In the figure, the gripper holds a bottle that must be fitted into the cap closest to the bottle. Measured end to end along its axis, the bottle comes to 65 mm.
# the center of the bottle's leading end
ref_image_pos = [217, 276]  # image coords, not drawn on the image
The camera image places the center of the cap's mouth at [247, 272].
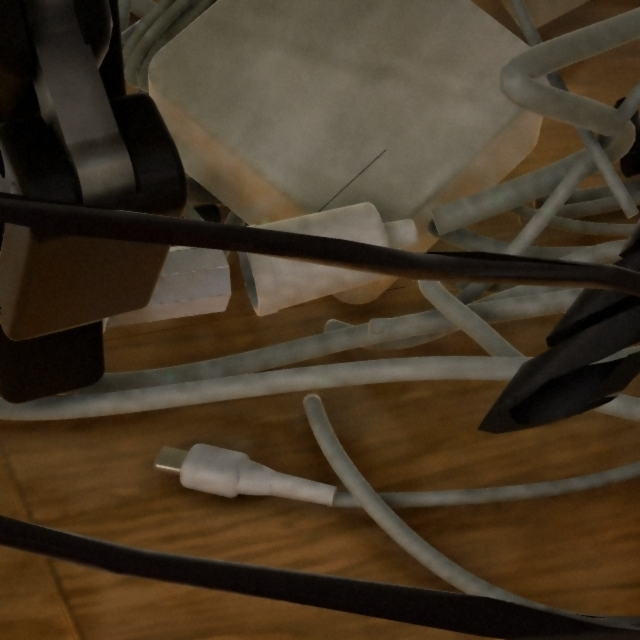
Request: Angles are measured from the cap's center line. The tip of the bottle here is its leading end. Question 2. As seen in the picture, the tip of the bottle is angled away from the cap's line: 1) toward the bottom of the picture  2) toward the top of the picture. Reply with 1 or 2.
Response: 1
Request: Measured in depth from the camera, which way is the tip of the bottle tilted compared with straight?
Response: Away from the camera
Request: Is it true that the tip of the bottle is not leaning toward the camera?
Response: Yes
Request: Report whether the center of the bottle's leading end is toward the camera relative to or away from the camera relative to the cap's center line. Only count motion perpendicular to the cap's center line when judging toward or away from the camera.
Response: toward
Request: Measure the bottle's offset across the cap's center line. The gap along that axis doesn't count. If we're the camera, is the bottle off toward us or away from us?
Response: toward us
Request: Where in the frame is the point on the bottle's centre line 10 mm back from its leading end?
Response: [172, 282]
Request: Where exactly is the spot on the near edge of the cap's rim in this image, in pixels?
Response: [252, 271]
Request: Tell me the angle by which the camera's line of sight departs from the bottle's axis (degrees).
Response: 68°
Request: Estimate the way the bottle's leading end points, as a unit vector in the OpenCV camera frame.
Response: [0.91, -0.13, 0.40]
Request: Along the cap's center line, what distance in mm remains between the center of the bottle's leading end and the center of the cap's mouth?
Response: 7.9 mm
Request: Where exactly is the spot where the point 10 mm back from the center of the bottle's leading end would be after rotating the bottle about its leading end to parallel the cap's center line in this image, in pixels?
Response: [171, 288]
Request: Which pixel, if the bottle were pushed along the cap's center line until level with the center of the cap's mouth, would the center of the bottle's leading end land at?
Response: [253, 267]
